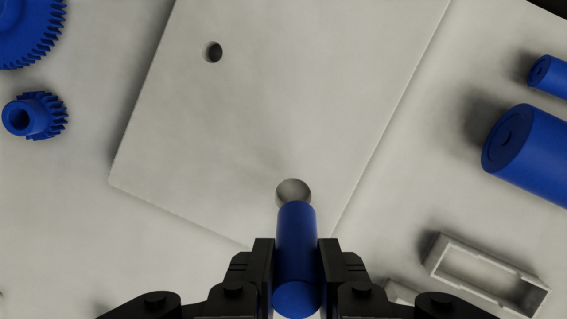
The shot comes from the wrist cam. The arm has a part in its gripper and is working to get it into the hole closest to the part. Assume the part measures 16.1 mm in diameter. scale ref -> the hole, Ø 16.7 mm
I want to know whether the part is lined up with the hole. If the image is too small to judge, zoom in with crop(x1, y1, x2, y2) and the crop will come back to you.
crop(200, 149, 370, 319)
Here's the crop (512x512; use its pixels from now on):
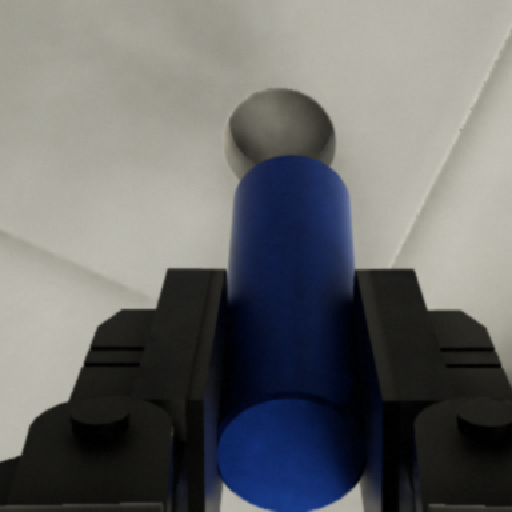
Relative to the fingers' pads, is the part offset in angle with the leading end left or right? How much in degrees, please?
right, 1°
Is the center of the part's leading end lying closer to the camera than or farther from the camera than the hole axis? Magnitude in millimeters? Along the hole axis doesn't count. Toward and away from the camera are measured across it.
farther, 3.3 mm
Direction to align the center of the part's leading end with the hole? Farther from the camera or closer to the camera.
closer
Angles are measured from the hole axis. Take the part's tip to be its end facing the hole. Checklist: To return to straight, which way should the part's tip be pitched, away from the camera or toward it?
The tip should be pitched 14° away from the camera.
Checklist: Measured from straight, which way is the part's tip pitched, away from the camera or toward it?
The tip is pitched 14° toward the camera.
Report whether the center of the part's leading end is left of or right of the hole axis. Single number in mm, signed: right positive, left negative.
2.4
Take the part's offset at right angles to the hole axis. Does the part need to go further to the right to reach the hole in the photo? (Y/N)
N
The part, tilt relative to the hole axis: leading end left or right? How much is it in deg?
left, 1°
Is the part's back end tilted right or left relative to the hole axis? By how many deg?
right, 1°
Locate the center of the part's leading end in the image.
[291, 204]
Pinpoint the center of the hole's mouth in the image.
[279, 142]
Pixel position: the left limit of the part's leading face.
[233, 201]
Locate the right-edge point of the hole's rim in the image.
[335, 146]
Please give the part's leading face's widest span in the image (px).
117 px
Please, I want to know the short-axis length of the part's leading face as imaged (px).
100 px
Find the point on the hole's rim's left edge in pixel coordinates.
[223, 138]
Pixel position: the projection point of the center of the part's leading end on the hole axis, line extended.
[275, 180]
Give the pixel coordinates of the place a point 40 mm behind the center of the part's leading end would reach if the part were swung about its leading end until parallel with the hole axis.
[286, 321]
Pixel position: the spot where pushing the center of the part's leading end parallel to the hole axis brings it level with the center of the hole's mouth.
[293, 164]
